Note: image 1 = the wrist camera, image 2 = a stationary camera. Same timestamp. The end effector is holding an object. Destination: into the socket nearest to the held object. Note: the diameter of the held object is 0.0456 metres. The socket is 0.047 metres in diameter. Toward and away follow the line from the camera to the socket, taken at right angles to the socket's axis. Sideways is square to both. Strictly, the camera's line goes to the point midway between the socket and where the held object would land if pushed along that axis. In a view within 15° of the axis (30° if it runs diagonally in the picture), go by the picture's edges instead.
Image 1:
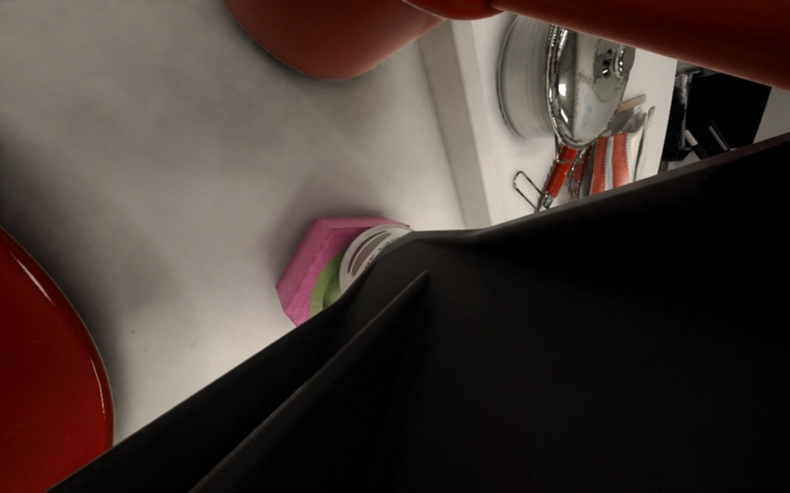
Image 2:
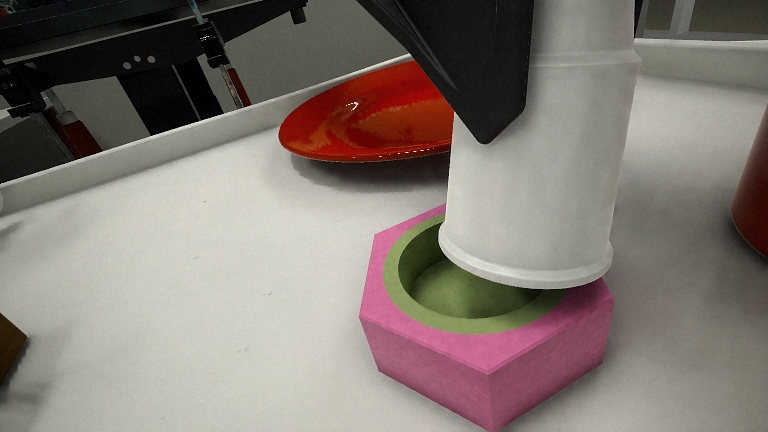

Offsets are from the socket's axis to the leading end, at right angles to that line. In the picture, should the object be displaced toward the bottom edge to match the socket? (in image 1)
Yes
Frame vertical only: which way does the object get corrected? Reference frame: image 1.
Toward the bottom
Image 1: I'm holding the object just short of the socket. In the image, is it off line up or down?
up
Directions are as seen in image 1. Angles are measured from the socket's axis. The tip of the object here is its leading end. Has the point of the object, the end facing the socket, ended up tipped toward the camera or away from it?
Away from it
